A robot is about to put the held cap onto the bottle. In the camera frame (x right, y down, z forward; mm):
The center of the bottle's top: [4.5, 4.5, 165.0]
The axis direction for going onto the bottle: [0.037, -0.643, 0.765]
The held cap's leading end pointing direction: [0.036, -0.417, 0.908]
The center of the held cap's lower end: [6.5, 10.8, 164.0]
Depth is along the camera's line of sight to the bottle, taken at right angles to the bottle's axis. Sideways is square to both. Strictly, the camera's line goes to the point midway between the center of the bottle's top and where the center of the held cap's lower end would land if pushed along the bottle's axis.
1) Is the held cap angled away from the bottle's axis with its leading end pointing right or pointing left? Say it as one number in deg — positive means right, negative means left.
0
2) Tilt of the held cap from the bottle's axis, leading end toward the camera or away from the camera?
away
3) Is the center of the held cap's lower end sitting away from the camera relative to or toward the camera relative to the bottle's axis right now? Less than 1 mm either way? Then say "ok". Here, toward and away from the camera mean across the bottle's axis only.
away
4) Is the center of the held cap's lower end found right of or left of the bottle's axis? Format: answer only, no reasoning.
right
